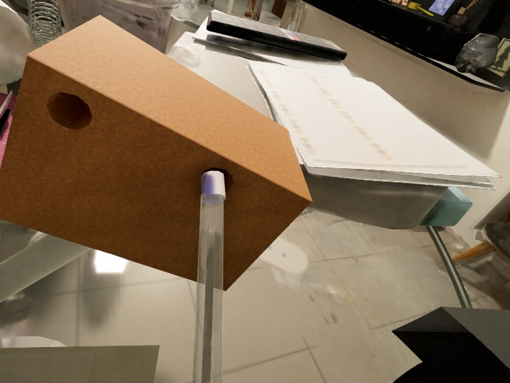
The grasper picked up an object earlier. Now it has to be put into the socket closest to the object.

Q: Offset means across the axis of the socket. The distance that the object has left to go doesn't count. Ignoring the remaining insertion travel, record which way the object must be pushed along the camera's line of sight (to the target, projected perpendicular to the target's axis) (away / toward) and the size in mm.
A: Away, 4 mm
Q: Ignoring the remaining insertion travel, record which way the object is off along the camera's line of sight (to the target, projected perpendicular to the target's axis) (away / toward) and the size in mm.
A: Toward, 4 mm
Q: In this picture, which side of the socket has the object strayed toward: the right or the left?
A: It has strayed toward the left.
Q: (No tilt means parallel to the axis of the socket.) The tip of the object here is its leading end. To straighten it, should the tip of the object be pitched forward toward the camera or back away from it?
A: The tip should be pitched back away from the camera.
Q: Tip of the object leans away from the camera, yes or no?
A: No
